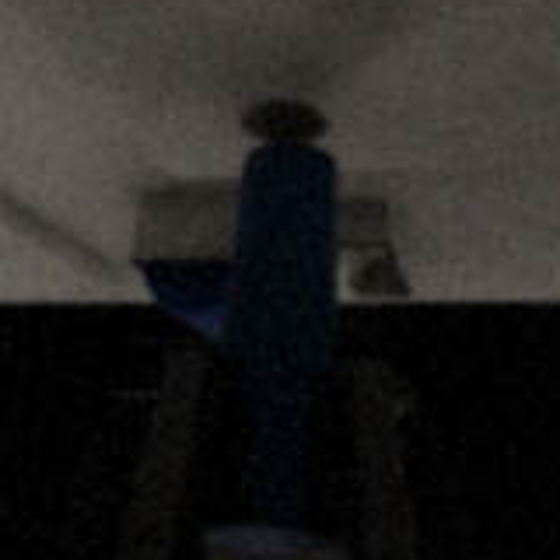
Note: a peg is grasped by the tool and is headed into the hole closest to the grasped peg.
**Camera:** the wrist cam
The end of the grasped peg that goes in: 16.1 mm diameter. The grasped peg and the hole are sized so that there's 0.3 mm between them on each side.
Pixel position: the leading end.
(290, 166)
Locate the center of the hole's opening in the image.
(283, 123)
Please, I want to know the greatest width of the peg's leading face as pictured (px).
95
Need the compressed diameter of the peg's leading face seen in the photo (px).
55
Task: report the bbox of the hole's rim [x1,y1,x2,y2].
[239, 102, 327, 143]
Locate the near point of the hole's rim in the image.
(284, 102)
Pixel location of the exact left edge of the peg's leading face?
(242, 163)
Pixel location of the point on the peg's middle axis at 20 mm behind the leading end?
(283, 282)
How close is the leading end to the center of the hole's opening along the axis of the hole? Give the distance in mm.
12.2 mm
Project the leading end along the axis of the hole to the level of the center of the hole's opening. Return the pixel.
(294, 102)
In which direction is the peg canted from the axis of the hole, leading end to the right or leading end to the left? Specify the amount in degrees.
0.1° left
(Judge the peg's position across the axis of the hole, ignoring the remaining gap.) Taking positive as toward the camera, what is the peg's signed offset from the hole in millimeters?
+8.5 mm
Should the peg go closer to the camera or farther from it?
Farther
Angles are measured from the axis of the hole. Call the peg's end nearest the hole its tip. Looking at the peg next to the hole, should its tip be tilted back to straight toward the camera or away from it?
Its tip should be tilted back toward the camera.
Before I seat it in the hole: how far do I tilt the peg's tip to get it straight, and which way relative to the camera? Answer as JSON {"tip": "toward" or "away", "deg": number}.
{"tip": "toward", "deg": 11.0}
